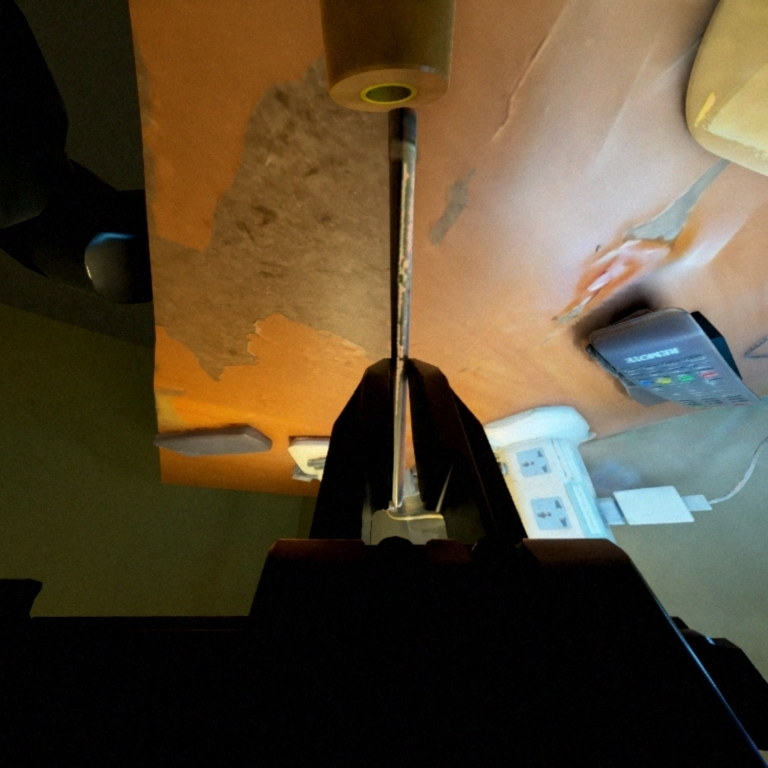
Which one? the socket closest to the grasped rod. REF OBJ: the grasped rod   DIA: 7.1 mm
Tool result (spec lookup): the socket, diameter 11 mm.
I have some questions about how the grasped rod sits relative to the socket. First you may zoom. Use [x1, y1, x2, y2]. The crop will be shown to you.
[260, 40, 490, 270]
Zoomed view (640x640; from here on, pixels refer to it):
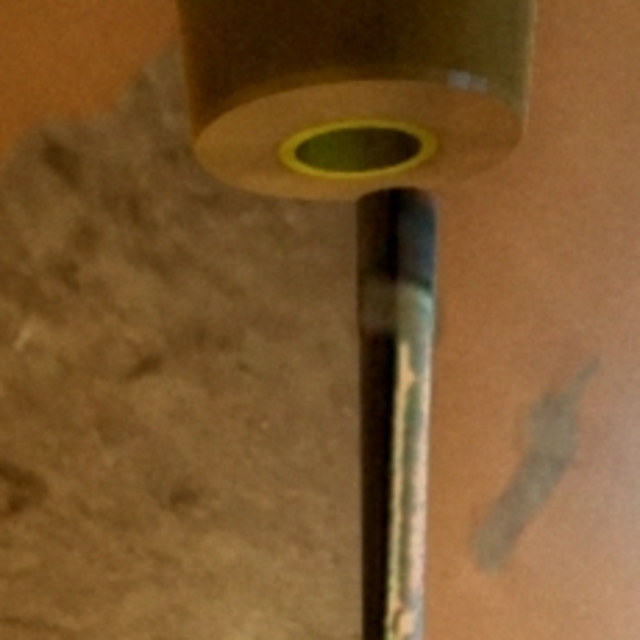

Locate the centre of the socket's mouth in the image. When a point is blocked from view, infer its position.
[357, 151]

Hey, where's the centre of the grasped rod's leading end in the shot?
[396, 202]

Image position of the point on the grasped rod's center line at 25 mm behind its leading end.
[392, 541]

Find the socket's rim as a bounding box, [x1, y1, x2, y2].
[293, 126, 422, 172]

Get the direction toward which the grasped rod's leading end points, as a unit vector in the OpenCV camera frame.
[-0.03, -0.82, -0.56]

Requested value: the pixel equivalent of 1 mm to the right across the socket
11.6

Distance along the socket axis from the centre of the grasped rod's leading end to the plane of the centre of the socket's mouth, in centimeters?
0.37 cm

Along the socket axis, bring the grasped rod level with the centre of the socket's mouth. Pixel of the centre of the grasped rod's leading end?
[397, 137]

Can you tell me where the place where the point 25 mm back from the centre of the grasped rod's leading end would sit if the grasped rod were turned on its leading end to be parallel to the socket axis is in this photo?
[394, 540]

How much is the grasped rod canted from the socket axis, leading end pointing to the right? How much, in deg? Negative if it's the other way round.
0

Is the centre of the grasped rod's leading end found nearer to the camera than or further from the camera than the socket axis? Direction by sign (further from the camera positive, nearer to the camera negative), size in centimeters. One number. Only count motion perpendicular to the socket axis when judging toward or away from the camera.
-0.27

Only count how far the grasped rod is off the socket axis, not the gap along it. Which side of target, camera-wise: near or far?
Near.

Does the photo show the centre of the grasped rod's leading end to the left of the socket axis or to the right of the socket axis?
right

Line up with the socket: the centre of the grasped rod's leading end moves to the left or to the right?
left

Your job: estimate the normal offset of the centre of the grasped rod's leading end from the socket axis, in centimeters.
0.43 cm
